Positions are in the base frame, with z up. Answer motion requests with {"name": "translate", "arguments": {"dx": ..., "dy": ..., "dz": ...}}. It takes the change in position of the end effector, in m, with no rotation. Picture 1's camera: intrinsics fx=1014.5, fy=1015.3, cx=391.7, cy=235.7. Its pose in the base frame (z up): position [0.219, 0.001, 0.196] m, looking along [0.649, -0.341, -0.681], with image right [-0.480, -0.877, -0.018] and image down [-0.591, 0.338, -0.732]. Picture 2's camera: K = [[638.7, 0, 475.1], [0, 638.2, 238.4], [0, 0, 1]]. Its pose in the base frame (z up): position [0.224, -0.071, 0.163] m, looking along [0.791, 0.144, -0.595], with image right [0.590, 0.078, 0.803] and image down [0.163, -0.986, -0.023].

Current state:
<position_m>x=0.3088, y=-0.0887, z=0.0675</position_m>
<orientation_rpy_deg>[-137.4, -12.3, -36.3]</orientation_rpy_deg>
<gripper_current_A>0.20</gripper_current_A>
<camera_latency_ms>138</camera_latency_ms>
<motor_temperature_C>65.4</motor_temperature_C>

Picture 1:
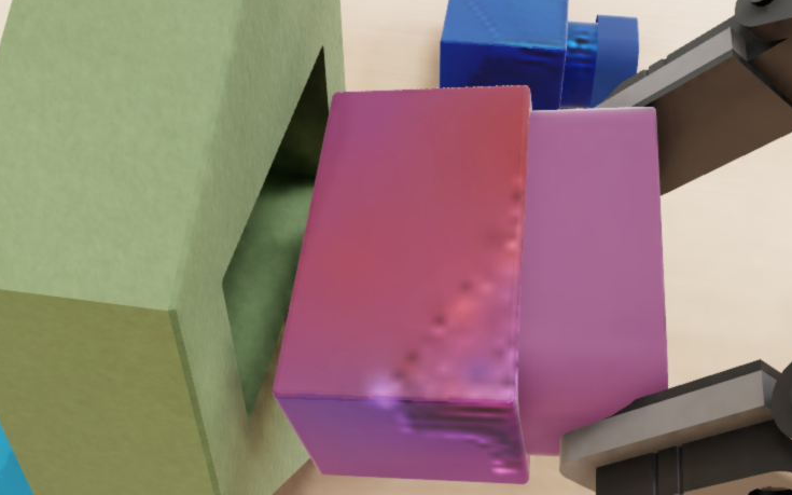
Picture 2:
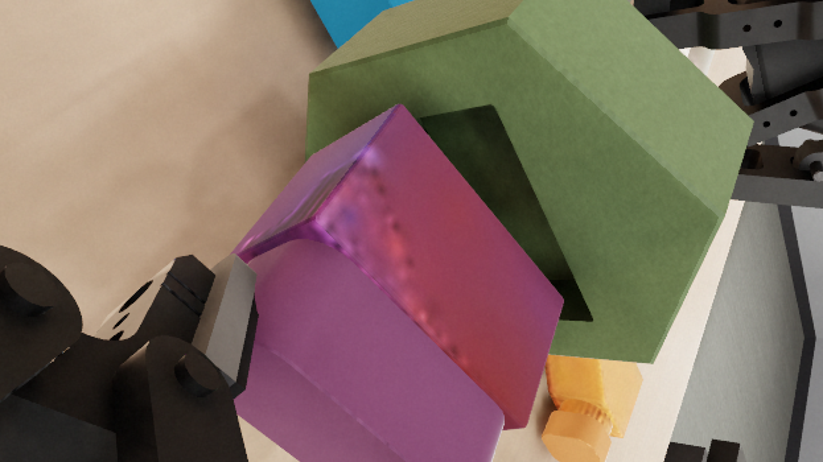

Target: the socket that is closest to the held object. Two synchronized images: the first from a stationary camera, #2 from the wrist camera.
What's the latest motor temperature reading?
65.4 C
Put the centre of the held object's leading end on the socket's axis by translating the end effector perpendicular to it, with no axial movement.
{"name": "translate", "arguments": {"dx": 0.0057, "dy": -0.0047, "dz": 0.0060}}
